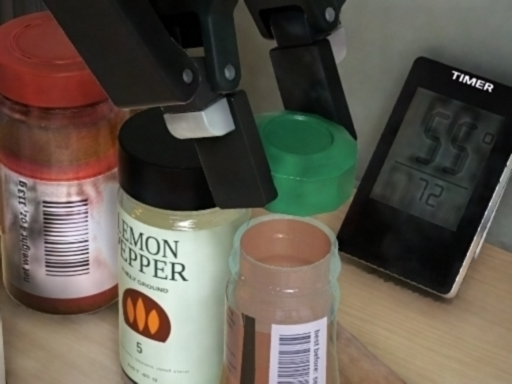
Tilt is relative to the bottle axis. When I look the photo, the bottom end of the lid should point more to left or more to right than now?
right
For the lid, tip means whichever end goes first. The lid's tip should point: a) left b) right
b
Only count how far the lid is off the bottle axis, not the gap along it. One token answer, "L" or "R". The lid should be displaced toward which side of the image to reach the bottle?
L
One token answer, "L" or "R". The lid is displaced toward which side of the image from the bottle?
R
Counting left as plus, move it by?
0.9 mm
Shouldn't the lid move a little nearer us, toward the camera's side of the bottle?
No
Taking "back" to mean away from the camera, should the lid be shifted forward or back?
back
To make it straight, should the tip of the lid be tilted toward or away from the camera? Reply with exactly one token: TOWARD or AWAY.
TOWARD
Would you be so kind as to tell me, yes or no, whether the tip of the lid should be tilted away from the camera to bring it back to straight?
No
